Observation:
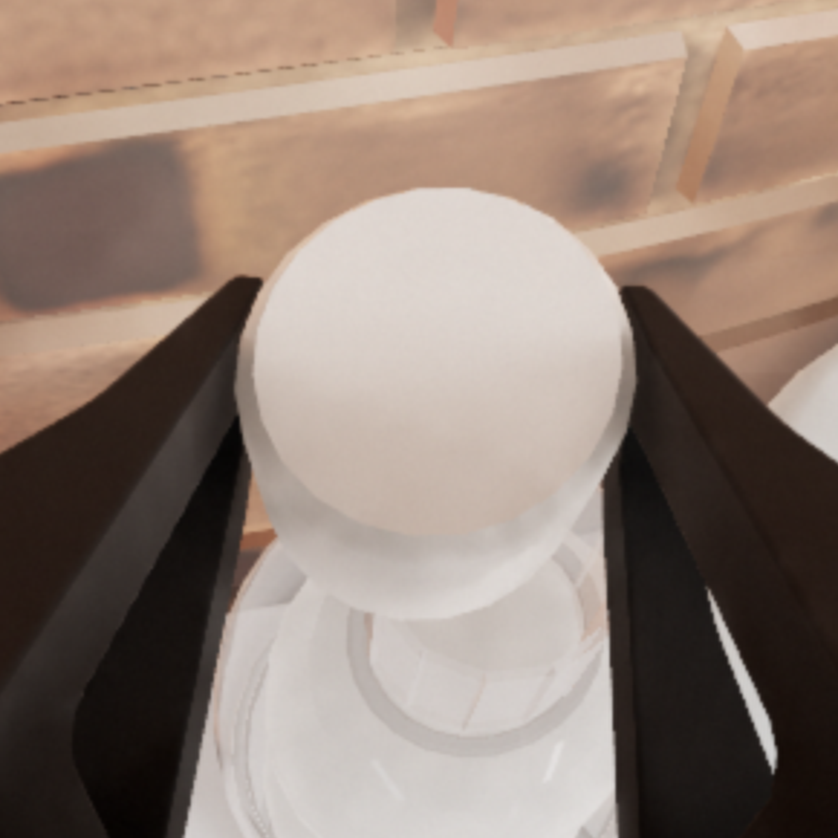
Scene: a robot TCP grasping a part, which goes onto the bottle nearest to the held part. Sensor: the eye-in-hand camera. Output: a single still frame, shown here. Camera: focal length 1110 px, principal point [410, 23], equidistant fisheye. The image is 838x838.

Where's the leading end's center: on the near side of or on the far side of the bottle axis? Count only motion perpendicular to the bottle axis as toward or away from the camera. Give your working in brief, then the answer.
Leading end at [425, 455], bottle at [500, 560]
Gap along the axis ≈ 18.4 mm
Pushed straight on, it lands at [414, 522]
Its miss has a component of 18.7 px to the far side
Scale that way ≈ 7.24 px/mm
Offset = 18.7 / 7.24 = 2.6 mm
Final answer: far side

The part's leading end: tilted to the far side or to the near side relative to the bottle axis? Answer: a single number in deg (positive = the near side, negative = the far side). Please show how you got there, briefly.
If it were straight, the part would be seen about 28° from end-on
It's seen about 18° from end-on
Its top leans 28 - 18 = 10° to the near side, so its leading end points to the far side
Final answer: -10
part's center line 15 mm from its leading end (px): [431, 409]
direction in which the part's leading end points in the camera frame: [-0.03, 0.64, 0.77]
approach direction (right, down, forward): [-0.06, 0.76, 0.64]
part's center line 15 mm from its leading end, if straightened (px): [436, 386]
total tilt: 10°
